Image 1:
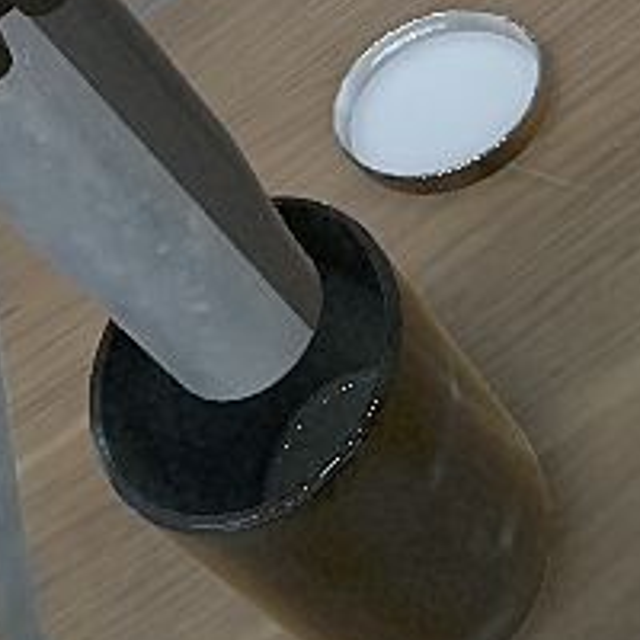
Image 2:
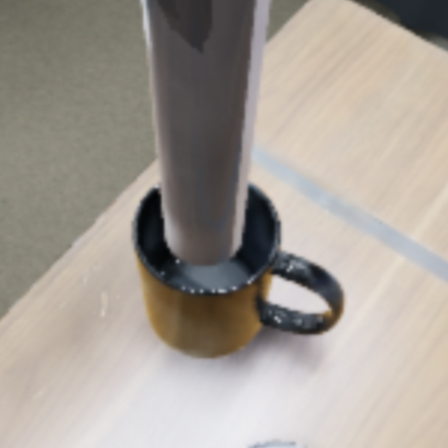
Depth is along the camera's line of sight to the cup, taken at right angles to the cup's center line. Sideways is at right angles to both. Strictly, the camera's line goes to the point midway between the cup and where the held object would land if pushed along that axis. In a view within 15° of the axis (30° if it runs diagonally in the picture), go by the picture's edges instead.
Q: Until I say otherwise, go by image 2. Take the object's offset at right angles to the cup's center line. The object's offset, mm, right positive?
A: -2 mm
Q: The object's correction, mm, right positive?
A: 2 mm
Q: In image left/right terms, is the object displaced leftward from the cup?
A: Yes
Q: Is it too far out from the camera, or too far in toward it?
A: Too far in toward the camera, 6 mm.
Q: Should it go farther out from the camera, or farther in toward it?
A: Farther out from the camera, 6 mm.
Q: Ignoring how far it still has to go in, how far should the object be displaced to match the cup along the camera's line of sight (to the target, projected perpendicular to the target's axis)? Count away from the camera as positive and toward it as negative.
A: +6 mm
